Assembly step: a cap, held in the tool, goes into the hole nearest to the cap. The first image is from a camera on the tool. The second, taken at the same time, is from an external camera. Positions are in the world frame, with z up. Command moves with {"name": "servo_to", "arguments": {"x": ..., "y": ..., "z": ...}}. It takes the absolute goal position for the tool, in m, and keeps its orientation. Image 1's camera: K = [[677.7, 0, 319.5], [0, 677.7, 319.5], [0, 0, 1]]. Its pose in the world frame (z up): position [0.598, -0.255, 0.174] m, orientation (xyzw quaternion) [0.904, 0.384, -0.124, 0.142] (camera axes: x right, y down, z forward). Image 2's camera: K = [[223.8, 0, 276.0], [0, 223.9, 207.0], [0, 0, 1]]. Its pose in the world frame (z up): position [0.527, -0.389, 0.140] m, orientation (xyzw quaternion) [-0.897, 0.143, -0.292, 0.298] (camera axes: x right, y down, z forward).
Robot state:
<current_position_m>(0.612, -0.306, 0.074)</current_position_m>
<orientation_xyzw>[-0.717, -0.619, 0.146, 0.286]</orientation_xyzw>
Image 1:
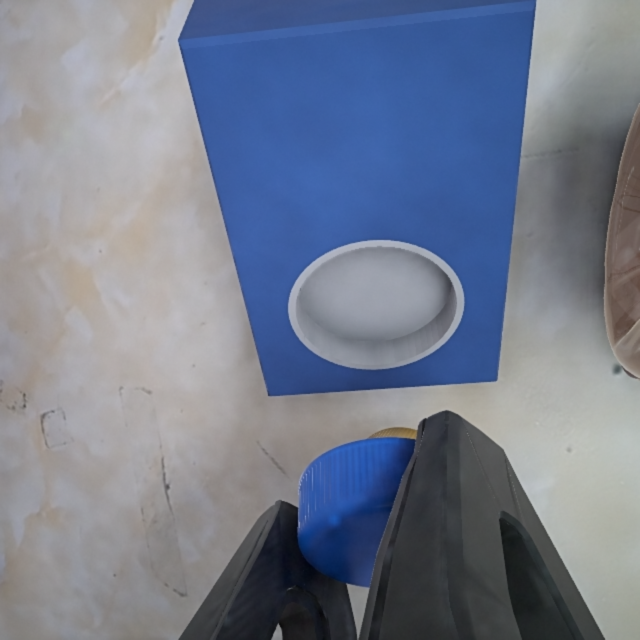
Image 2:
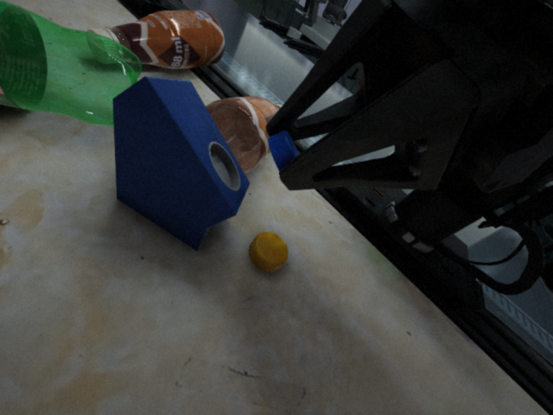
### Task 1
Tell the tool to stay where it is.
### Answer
{"name": "servo_to", "arguments": {"x": 0.612, "y": -0.306, "z": 0.074}}
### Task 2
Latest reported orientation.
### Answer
[-0.717, -0.619, 0.146, 0.286]
